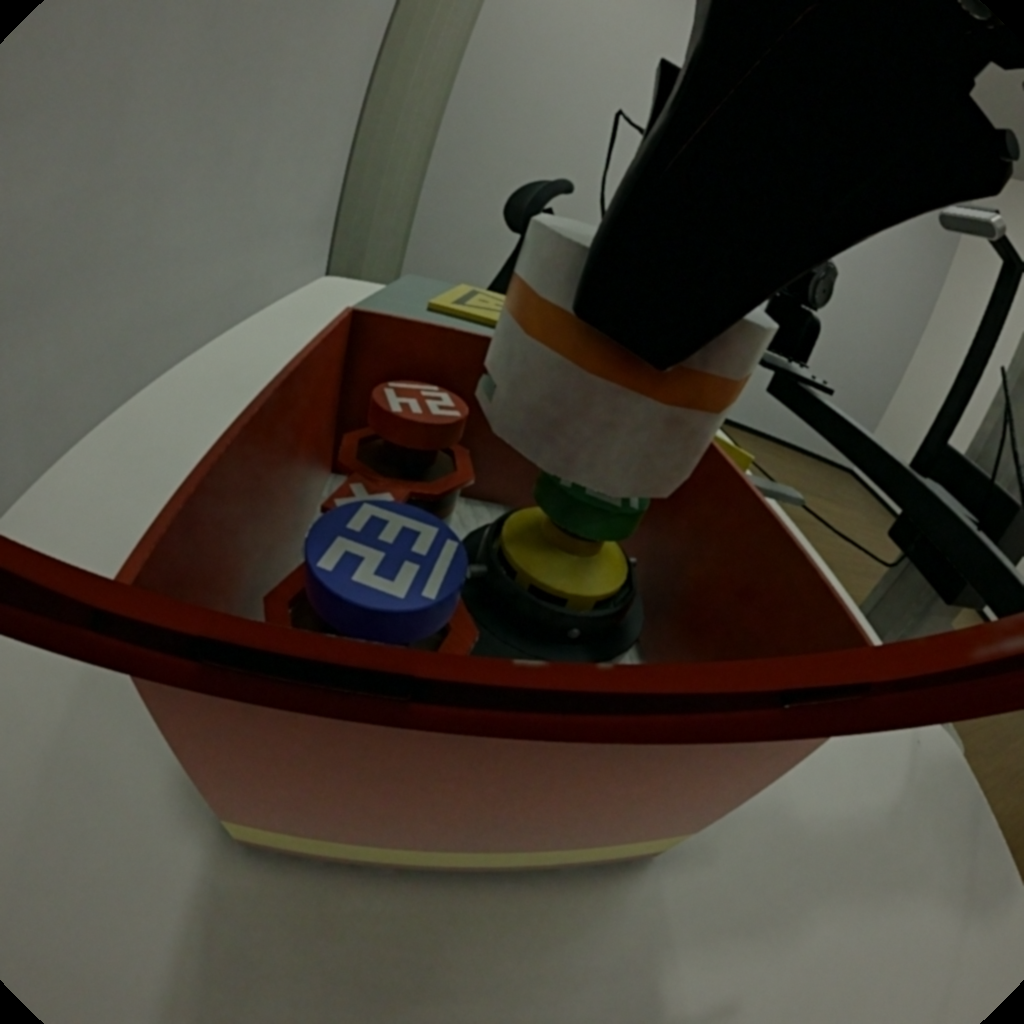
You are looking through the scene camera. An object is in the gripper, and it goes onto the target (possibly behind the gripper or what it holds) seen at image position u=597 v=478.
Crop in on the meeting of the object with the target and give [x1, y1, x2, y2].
[510, 260, 850, 600]
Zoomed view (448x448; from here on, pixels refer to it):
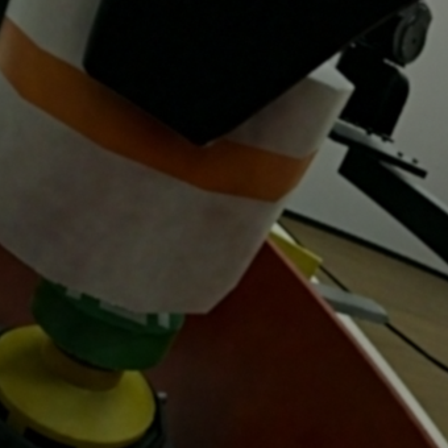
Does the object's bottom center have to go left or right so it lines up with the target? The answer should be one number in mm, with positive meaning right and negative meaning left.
8.9
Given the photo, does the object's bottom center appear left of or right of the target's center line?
Left
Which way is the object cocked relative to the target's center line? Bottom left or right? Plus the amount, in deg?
Left, 3°
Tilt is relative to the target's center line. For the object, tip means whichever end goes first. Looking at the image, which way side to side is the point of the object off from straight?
Left
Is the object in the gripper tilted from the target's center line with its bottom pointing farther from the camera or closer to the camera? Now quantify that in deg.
Farther, 7°
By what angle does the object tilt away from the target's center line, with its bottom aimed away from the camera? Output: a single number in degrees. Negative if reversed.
7
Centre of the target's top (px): (115, 287)
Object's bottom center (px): (102, 212)
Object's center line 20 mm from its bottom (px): (139, 131)
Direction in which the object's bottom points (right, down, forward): [-0.29, 0.71, 0.65]
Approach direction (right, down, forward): [-0.28, 0.79, 0.54]
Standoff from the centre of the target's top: 13.9 mm
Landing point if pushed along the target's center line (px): (79, 267)
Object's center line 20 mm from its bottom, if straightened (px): (136, 126)
